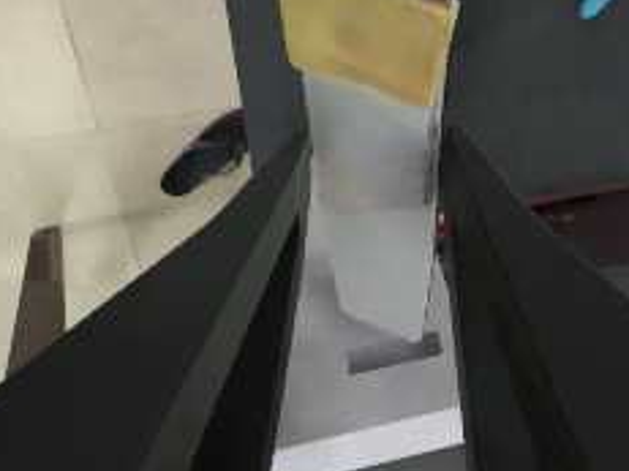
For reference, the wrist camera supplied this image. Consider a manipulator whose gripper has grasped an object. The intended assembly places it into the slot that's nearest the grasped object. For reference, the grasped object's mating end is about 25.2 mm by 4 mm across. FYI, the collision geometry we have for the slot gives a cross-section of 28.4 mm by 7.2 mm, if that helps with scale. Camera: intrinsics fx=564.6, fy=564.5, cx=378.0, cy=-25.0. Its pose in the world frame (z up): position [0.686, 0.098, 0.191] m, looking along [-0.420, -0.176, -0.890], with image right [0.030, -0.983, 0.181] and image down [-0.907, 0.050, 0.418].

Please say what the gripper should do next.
Tilt the object's tail end 14° away from the camera, pivoting on its leading end. Roll it 33° counterclockwise, as seen from its tail end. Shift the object 3.5 mm right. Then push it straight in.
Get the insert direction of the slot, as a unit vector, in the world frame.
[-1.00, -0.09, 0.00]
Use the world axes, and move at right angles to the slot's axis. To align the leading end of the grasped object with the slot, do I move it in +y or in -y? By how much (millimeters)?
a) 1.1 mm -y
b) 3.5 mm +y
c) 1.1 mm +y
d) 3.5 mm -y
d
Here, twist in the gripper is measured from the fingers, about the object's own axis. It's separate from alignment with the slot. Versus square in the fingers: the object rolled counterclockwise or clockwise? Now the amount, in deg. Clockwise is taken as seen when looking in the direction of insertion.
Clockwise, 21°
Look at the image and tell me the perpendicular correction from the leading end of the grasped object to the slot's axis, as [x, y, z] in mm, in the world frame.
[0.3, -3.5, 0.5]
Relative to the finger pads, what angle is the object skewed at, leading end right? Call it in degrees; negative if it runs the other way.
1
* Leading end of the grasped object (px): [379, 321]
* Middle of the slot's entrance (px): [394, 352]
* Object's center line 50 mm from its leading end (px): [378, 238]
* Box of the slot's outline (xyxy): [346, 330, 443, 375]
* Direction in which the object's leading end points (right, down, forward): [0.01, 0.77, 0.63]
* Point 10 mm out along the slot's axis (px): [393, 331]
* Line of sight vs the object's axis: 19°
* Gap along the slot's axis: 15.1 mm
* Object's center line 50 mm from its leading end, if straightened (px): [368, 194]
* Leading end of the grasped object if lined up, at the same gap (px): [392, 320]
